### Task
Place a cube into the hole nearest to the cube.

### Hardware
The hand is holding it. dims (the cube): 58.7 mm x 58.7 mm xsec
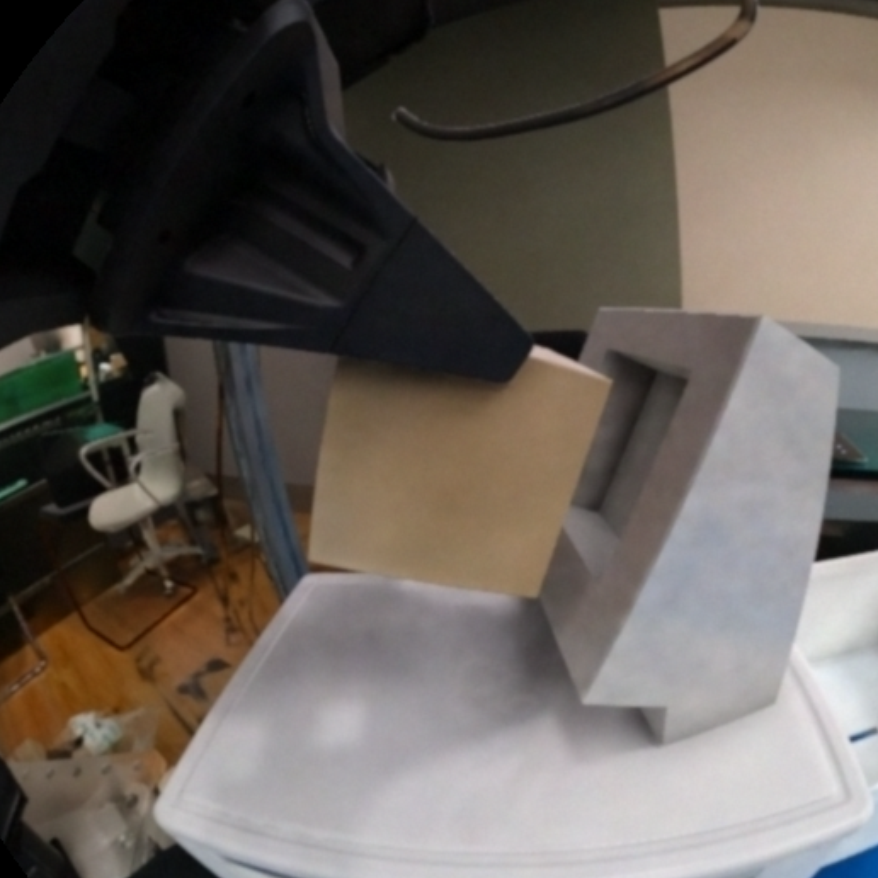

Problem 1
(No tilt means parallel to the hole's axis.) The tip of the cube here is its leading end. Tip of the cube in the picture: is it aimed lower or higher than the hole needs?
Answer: higher
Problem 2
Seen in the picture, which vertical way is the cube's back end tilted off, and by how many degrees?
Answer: Down, 4.0°
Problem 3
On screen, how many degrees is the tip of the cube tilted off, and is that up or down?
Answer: 4.0°, up
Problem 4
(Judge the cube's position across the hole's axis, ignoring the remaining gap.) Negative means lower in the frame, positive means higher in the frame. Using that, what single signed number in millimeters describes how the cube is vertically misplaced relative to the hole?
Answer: -8.2 mm
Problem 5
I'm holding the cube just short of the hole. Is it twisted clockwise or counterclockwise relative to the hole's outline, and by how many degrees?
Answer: Clockwise, 1.5 degrees.
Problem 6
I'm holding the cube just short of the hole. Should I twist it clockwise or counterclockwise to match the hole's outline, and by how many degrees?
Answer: Counterclockwise, 1.5 degrees.
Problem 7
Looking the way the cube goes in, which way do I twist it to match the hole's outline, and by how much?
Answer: Counterclockwise, 1.5°
